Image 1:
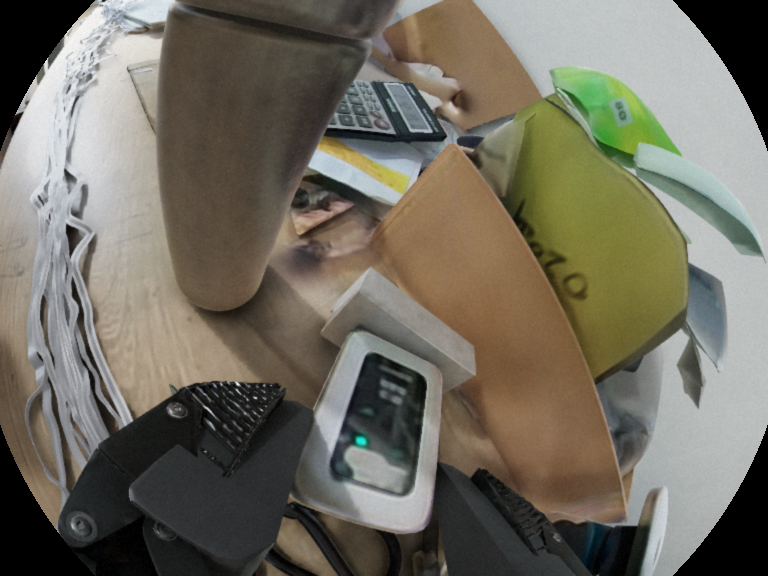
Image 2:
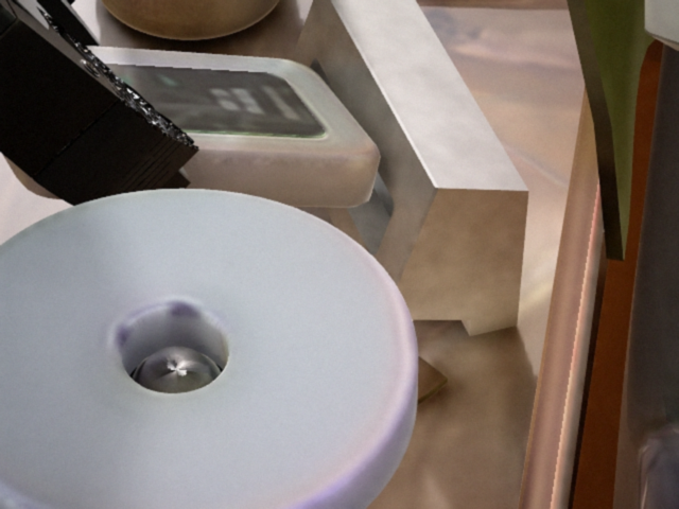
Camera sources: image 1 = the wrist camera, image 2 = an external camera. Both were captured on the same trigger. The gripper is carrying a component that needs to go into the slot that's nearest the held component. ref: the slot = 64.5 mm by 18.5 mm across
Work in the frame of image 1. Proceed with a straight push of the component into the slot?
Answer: Not yet. Twist the component 11 degrees clockwise, as seen from its back end. Move the component 6 mm away from the viewer. Then push it straight in.
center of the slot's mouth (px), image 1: (393, 359)
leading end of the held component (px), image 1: (395, 353)
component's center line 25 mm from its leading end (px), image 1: (387, 386)
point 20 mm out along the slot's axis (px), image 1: (387, 385)
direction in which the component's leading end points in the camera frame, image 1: [0.19, -0.53, 0.83]
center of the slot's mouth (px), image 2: (343, 155)
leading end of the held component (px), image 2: (344, 131)
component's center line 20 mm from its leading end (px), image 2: (275, 128)
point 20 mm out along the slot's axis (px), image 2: (275, 152)
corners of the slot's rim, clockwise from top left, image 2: (314, 54), (396, 206), (373, 260), (294, 108)
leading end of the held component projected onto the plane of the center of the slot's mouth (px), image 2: (346, 131)
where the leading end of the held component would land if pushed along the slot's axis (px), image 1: (395, 352)
